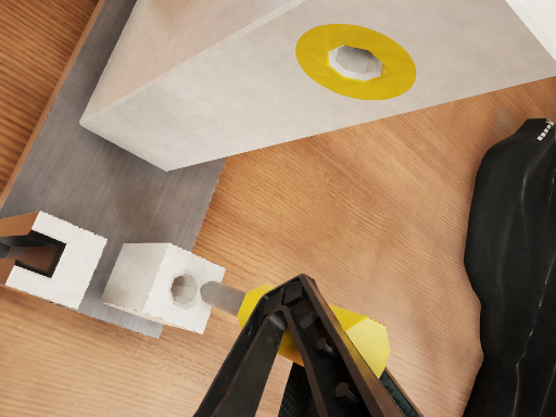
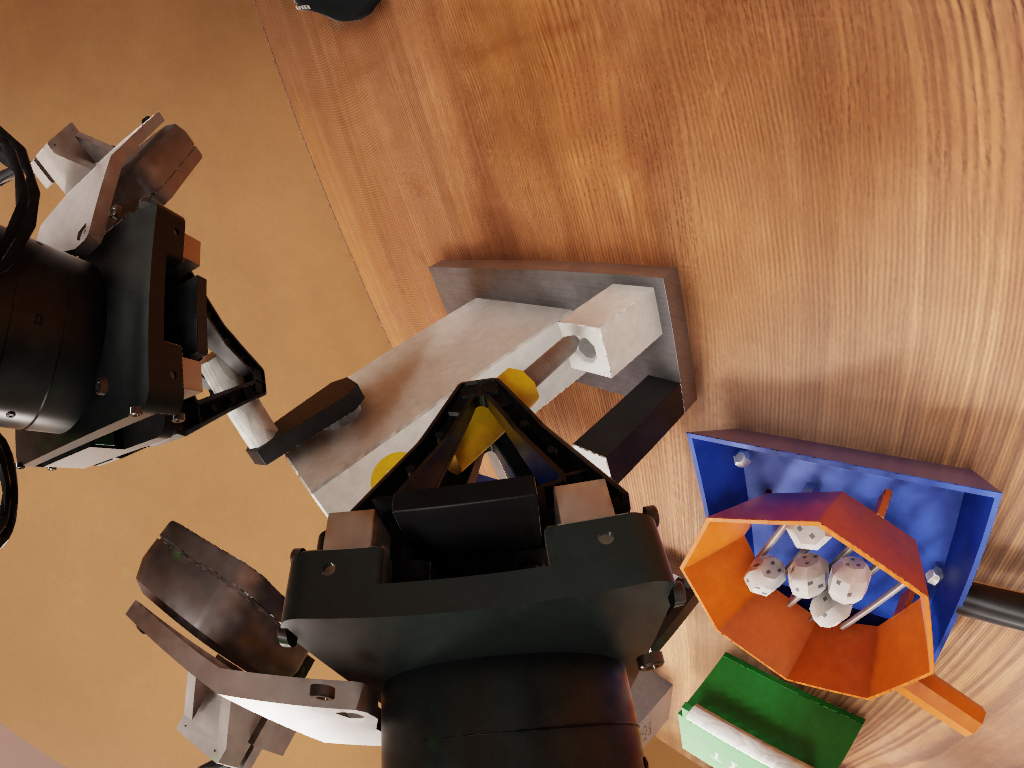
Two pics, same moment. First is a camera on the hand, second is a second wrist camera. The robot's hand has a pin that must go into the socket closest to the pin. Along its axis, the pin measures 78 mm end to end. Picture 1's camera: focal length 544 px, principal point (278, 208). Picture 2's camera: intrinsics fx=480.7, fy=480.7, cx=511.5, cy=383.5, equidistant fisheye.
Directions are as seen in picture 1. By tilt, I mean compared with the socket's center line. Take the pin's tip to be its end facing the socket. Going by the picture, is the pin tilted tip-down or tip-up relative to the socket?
tip-up

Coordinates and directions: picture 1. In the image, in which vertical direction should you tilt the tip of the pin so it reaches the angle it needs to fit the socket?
Down

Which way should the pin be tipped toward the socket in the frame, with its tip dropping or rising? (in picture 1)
dropping

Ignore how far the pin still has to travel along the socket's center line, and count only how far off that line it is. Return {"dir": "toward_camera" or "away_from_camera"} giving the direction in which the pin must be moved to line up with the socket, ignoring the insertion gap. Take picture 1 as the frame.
{"dir": "toward_camera"}
